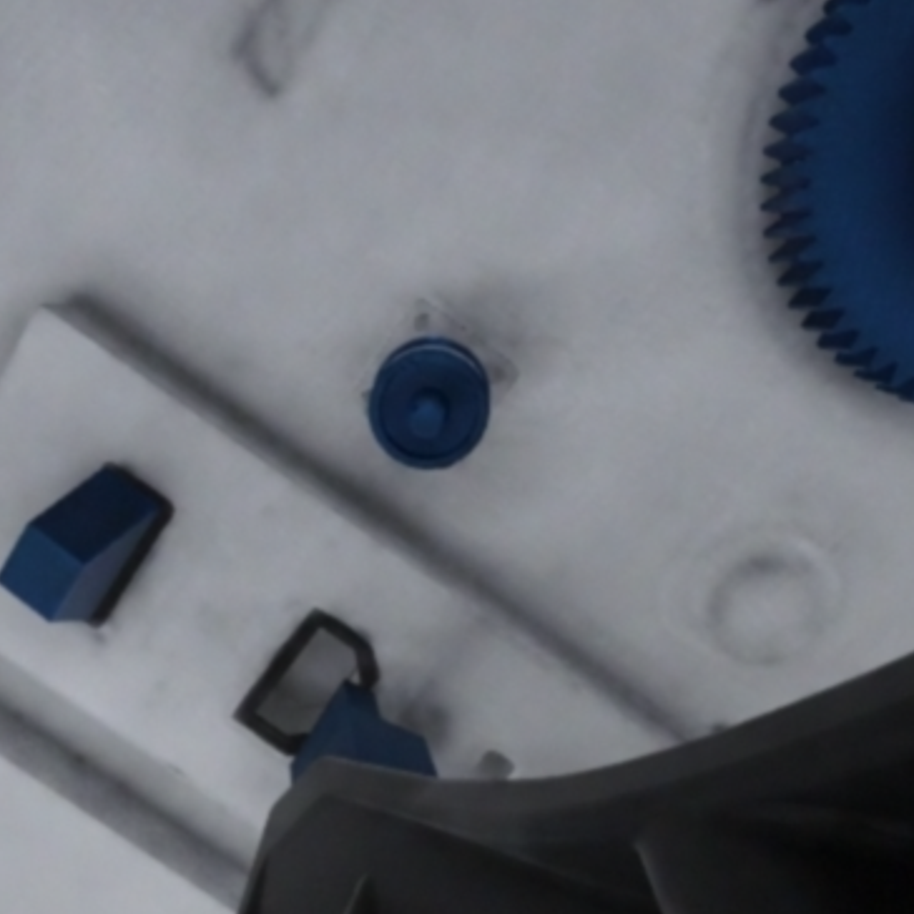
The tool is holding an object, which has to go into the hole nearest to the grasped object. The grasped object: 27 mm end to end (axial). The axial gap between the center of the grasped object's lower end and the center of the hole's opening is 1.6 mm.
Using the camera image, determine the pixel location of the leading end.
[339, 733]
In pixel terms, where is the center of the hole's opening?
[312, 689]
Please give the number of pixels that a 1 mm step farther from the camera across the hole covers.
6.1
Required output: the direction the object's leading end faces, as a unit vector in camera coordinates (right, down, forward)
[-0.07, -0.36, 0.93]
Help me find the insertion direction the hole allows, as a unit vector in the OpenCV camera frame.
[0.15, -0.30, 0.94]
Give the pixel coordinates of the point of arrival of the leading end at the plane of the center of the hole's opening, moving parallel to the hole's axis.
[340, 727]
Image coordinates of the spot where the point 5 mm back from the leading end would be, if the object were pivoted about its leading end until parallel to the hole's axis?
[335, 750]
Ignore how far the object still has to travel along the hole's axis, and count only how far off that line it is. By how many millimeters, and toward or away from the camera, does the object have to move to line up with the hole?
5 mm toward the camera.
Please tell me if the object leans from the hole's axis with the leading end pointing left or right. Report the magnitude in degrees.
13° left
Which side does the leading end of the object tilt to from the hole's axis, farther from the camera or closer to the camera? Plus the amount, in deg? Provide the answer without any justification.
1° closer
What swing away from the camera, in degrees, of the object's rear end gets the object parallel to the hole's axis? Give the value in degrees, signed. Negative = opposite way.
-1
